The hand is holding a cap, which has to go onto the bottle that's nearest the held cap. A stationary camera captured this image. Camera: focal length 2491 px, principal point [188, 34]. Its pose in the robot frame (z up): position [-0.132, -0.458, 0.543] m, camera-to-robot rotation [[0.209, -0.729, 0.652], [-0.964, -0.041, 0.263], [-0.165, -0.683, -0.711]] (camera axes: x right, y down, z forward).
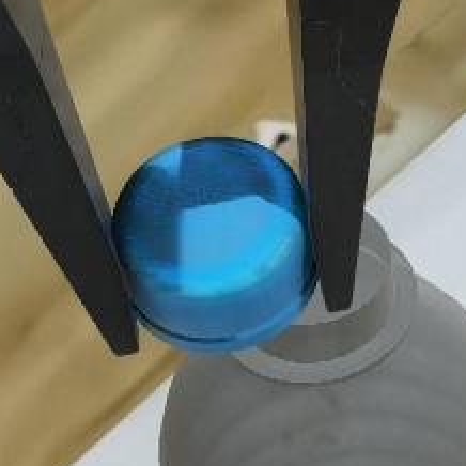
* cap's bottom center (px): [221, 269]
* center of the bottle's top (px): [311, 260]
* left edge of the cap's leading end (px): [124, 292]
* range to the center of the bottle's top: 40.7 cm
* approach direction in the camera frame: [0.17, 0.68, 0.71]
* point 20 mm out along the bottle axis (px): [294, 181]
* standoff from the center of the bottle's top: 4.1 mm
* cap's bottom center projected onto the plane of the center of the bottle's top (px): [225, 285]
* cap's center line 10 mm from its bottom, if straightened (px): [211, 230]

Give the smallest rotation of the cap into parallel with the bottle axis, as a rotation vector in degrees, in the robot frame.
[-1, 4, 0]

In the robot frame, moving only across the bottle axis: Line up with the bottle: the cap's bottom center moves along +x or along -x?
+x

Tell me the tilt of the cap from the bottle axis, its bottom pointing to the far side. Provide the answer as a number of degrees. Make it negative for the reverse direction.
+4

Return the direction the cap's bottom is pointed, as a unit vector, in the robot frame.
[0.06, 0.01, -1.00]

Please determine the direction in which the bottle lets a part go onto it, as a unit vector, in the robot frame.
[0.00, 0.00, -1.00]

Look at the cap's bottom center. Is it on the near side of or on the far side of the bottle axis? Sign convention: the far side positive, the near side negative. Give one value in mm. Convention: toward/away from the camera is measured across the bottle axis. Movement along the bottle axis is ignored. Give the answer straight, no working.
-1.1
